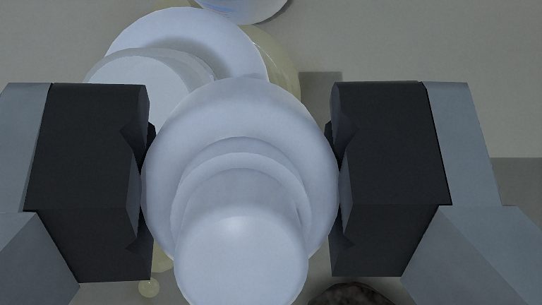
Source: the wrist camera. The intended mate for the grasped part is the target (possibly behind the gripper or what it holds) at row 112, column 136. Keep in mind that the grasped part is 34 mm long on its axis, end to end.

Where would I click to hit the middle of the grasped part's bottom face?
(240, 160)

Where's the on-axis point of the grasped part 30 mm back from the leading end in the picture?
(241, 249)

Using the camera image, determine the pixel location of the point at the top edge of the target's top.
(134, 50)

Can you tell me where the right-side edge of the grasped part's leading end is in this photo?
(324, 159)

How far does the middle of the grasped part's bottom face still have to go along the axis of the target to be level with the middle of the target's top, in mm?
Can't tell exactly when looking along the axis: probably 0 to 10 mm. A side view would settle it.

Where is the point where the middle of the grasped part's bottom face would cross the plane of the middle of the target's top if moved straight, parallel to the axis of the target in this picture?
(241, 156)

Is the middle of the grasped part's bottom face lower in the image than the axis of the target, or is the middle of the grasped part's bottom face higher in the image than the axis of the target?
Lower

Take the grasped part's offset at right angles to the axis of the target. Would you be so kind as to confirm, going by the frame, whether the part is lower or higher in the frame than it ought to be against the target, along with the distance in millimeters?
Lower, 6.0 mm

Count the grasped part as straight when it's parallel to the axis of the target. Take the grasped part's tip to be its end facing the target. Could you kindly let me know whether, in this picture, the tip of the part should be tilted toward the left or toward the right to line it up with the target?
The tip should be tilted toward the right.

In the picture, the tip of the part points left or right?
left

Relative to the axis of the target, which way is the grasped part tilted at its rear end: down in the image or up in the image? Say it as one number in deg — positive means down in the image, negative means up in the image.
5

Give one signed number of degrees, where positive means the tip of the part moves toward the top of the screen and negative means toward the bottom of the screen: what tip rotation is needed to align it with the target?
-5

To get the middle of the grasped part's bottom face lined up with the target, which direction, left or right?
Left

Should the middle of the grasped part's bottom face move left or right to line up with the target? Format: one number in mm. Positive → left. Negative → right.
14.1
